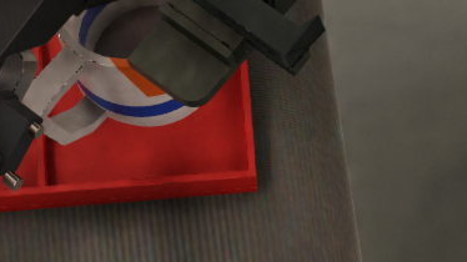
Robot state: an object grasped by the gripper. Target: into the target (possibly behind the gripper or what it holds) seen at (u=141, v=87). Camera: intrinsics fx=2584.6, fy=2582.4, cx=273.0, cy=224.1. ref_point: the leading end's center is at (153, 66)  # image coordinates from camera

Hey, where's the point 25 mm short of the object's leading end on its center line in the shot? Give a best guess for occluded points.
(143, 35)
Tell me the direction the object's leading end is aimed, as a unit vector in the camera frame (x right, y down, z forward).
[0.11, 0.37, 0.92]
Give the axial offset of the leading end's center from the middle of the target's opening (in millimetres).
33.6
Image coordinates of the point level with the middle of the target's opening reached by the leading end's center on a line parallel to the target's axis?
(159, 108)
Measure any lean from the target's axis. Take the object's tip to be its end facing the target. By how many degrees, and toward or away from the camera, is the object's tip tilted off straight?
2 degrees, away from the camera.
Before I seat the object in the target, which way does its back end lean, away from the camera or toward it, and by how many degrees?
Toward the camera, by 2 degrees.
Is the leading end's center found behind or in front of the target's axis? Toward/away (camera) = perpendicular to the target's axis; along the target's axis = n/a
in front
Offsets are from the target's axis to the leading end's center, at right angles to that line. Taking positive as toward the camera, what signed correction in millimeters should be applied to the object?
-9.8 mm
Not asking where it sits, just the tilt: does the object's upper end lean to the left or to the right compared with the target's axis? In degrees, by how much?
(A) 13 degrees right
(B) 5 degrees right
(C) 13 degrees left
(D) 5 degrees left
D
